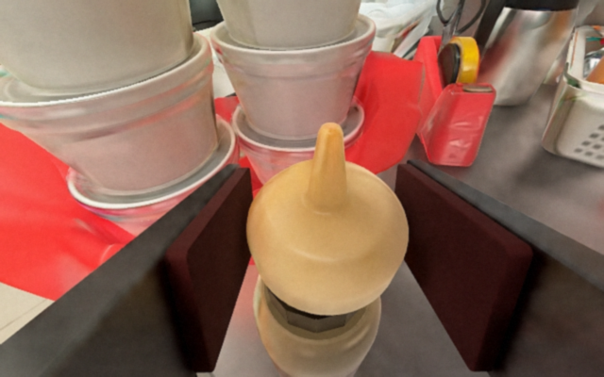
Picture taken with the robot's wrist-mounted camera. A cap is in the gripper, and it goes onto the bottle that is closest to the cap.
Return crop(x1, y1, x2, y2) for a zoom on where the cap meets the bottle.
crop(210, 0, 530, 320)
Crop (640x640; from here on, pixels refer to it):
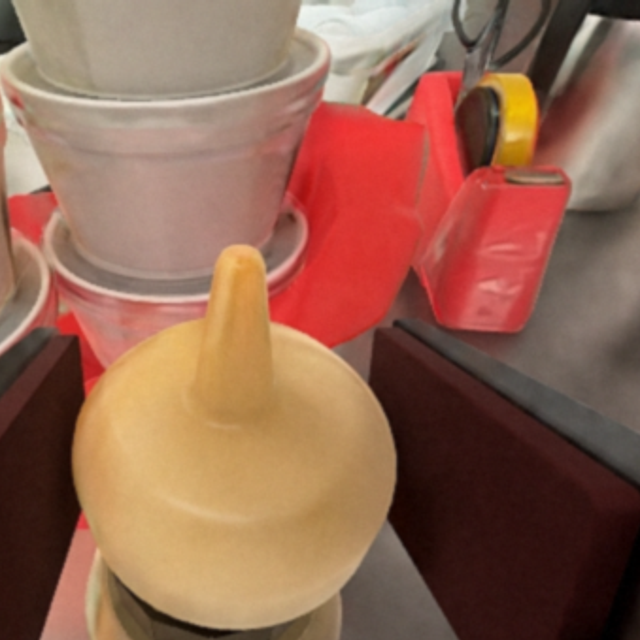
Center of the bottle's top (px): x=212, y=523
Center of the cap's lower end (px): x=227, y=480
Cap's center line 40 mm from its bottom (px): x=240, y=263
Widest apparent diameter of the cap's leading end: 287 px
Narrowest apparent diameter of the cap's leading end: 256 px
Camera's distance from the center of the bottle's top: 9.1 cm
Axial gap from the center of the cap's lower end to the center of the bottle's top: 14.0 mm
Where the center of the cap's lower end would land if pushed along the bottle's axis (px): x=225, y=526
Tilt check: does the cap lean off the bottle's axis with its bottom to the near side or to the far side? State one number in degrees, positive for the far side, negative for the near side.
4
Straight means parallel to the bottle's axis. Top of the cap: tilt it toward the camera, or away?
Away
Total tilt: 4°
